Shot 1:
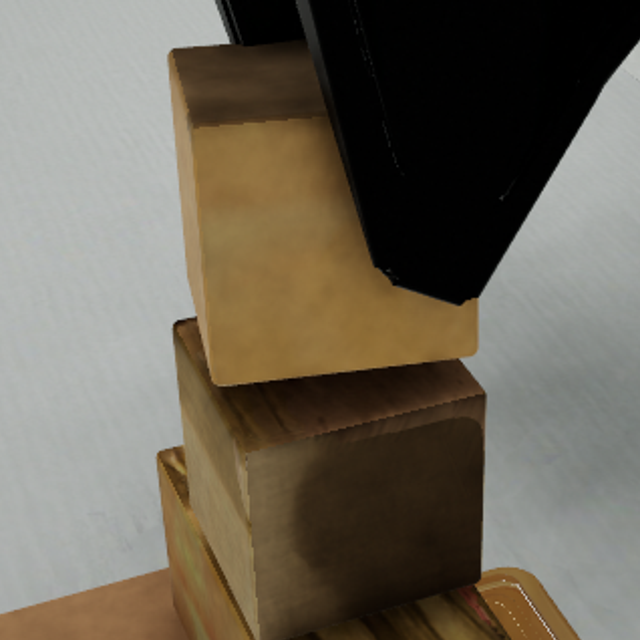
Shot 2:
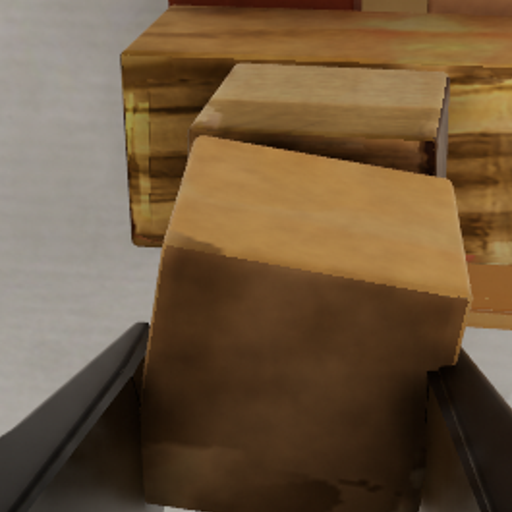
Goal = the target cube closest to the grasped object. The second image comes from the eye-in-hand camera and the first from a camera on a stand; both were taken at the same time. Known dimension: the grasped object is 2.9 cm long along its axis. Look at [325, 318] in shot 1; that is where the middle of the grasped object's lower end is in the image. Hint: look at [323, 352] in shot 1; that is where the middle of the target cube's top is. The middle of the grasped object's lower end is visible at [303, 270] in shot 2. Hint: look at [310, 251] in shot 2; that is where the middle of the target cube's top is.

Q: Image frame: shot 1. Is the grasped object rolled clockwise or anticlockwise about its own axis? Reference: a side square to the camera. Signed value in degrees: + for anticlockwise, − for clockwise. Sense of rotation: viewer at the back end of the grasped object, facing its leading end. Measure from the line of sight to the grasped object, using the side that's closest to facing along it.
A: 9
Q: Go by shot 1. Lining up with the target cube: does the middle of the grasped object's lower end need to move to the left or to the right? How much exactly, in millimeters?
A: 0.4 mm left
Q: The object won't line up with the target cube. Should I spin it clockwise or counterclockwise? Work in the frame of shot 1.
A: Spin it 10° counterclockwise.
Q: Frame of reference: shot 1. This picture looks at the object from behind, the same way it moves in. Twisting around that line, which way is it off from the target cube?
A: Clockwise.
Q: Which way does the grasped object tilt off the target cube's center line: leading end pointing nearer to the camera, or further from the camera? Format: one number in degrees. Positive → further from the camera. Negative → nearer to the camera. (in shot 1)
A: -7
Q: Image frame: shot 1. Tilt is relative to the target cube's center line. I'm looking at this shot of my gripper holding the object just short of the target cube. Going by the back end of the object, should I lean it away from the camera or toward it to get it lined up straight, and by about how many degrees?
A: Toward the camera, 7°
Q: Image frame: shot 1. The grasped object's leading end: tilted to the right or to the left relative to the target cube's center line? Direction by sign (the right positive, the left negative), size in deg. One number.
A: 0
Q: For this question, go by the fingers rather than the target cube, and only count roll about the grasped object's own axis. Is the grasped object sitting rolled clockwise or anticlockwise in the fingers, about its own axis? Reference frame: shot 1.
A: Clockwise
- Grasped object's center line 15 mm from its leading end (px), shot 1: [319, 195]
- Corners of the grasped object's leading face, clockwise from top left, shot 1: [187, 281], [420, 256], [480, 359], [212, 391]
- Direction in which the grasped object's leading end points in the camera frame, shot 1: [0.02, 0.89, 0.45]
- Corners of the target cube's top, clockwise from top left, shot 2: [183, 126], [438, 138], [430, 369], [192, 354]
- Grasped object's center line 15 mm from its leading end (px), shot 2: [298, 333]
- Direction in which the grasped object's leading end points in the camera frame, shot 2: [0.00, -0.42, 0.91]
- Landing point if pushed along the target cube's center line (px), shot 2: [309, 254]
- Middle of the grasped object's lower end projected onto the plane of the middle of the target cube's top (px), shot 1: [327, 352]
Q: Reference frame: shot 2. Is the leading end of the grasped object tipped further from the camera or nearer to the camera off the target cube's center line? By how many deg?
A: 0°
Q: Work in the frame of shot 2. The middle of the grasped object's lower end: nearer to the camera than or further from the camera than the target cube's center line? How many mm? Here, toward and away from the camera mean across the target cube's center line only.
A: 0.4 mm further
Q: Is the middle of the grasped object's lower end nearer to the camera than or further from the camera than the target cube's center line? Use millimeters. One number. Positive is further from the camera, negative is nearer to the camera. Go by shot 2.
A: 0.4
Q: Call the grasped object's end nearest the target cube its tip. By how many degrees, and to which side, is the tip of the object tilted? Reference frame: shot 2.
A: 7° to the left
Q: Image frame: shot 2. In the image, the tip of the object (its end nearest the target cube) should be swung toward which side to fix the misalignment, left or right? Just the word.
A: right
